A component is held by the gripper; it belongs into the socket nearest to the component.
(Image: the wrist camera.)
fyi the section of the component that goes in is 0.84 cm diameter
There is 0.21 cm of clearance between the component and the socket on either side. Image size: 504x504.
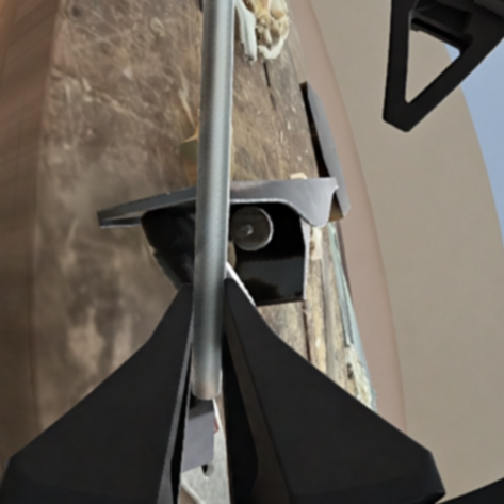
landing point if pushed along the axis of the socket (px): [205, 402]
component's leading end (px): [206, 393]
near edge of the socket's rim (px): [176, 410]
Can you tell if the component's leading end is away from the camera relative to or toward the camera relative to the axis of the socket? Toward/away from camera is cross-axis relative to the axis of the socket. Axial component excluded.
toward
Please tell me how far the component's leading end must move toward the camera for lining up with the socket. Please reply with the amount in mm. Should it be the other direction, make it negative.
-2.0
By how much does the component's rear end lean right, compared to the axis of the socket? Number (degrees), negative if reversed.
1
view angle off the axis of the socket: 53 deg
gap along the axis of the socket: 3.7 mm
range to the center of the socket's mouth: 13.3 cm
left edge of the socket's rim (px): [156, 397]
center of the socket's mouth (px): [177, 398]
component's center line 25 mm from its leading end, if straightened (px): [207, 322]
